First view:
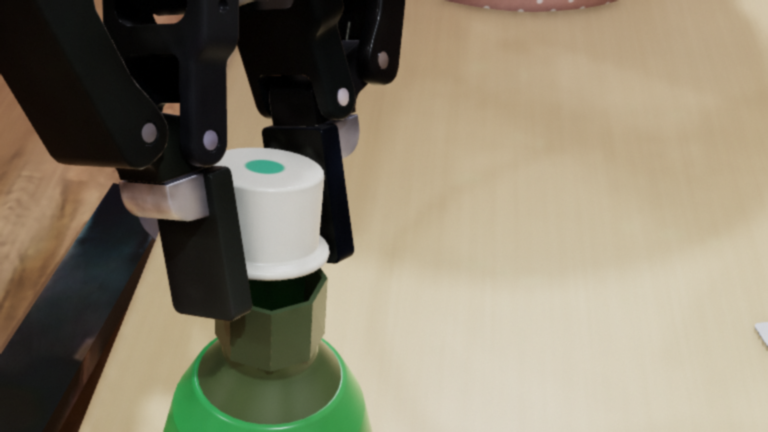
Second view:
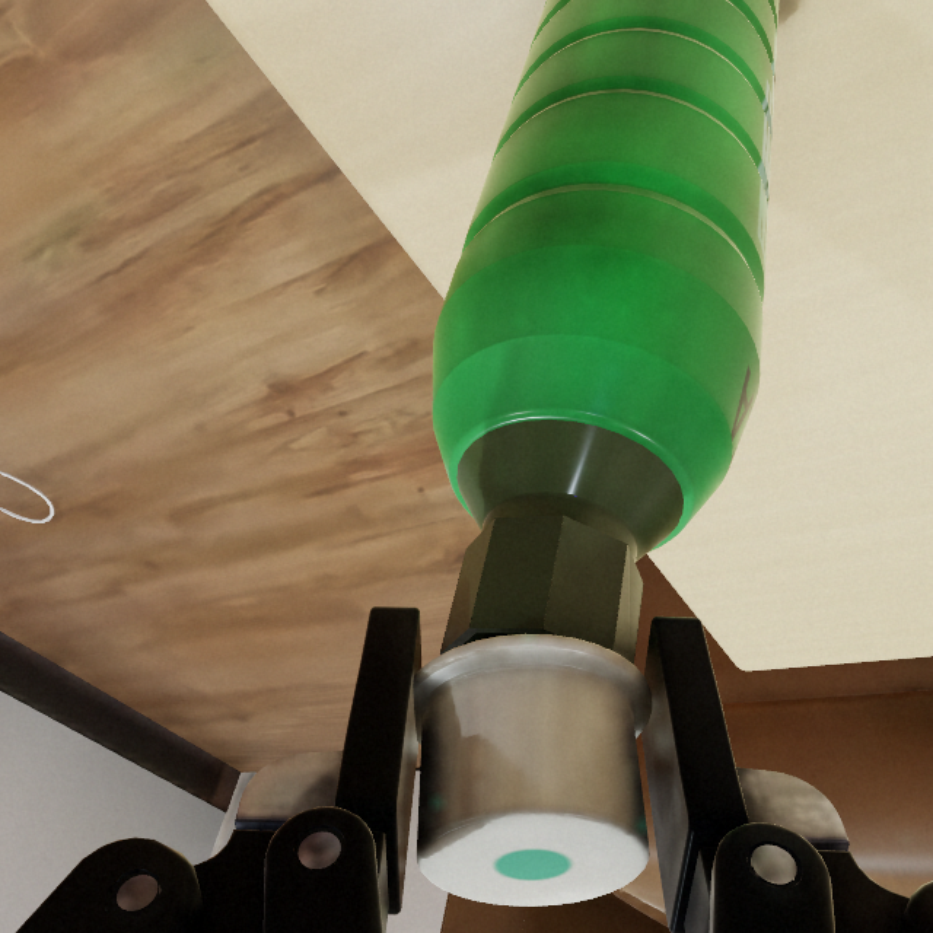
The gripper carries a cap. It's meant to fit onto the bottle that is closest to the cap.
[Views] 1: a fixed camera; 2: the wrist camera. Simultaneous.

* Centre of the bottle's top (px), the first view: [271, 277]
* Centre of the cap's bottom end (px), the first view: [259, 251]
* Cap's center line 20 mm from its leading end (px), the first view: [264, 179]
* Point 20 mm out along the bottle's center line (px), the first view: [272, 216]
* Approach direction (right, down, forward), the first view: [-0.07, 0.80, 0.59]
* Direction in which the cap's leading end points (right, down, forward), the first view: [-0.10, 0.92, 0.38]
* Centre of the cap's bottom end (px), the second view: [526, 702]
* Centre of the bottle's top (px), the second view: [533, 673]
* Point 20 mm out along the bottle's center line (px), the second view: [509, 802]
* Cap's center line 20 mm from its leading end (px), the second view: [532, 838]
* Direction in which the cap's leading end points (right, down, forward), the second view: [0.00, -0.72, 0.70]
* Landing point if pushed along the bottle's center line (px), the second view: [534, 661]
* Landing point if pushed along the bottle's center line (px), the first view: [259, 271]
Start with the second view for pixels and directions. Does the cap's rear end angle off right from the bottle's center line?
Yes
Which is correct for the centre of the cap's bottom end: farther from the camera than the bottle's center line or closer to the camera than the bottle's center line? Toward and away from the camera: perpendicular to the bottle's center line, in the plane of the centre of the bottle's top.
Closer
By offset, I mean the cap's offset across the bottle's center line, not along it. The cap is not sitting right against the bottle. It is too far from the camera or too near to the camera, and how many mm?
Too near to the camera, by 4 mm.
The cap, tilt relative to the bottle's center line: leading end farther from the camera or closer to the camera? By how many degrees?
Farther, 7.5 degrees
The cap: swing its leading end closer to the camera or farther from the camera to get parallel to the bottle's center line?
Closer
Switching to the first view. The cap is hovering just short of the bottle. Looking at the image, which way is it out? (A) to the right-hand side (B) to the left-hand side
B
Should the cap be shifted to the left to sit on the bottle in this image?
No
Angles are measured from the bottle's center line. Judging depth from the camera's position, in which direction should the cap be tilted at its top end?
Toward the camera's position
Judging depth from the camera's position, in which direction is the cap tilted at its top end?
Away from the camera's position
